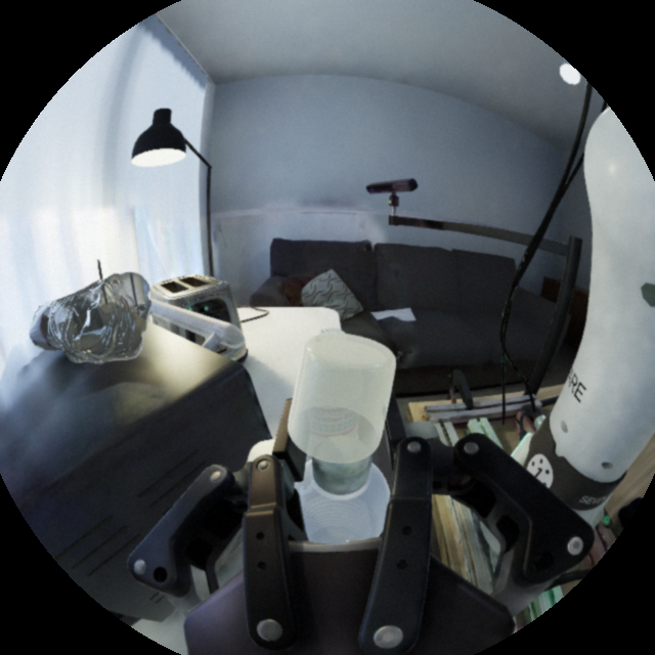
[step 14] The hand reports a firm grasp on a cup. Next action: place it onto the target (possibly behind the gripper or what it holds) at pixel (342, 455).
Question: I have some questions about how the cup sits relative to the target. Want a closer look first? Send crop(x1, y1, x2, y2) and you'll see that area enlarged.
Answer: crop(210, 320, 450, 560)
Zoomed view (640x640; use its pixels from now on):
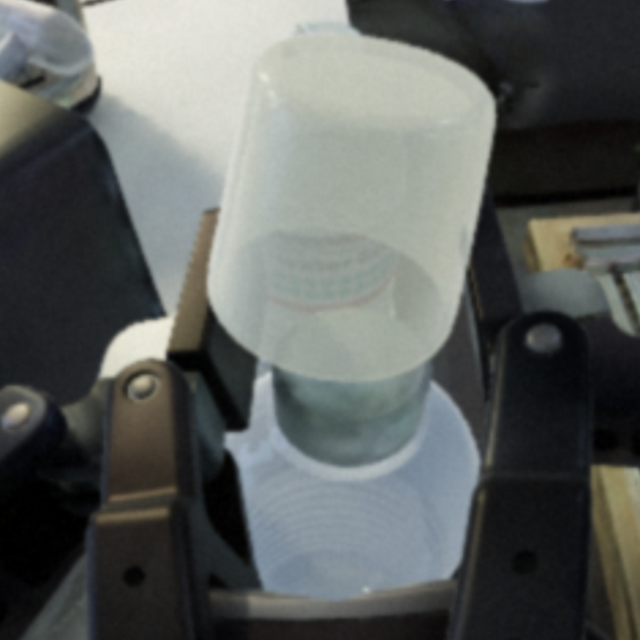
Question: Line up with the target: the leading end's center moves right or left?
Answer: right
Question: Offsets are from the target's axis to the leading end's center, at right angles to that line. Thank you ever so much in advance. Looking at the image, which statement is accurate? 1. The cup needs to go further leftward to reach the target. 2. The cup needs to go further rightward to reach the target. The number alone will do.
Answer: 2
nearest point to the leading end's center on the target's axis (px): (356, 312)
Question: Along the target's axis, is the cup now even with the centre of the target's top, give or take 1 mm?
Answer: no
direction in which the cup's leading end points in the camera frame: [-0.15, 0.95, 0.27]
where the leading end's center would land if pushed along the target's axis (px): (330, 342)
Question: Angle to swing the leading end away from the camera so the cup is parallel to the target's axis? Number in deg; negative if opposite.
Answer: 8.4
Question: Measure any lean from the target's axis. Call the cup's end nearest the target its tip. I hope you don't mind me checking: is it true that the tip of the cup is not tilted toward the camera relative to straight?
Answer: No
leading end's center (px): (331, 293)
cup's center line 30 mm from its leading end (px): (367, 126)
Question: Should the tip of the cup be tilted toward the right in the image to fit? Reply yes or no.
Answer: yes
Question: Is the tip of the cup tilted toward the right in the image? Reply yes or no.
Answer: no
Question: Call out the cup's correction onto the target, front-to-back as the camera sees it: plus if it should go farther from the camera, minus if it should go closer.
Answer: -3.8 mm
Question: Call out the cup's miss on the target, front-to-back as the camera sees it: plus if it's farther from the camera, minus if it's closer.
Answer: +3.8 mm
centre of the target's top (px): (352, 360)
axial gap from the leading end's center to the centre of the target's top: 13.0 mm
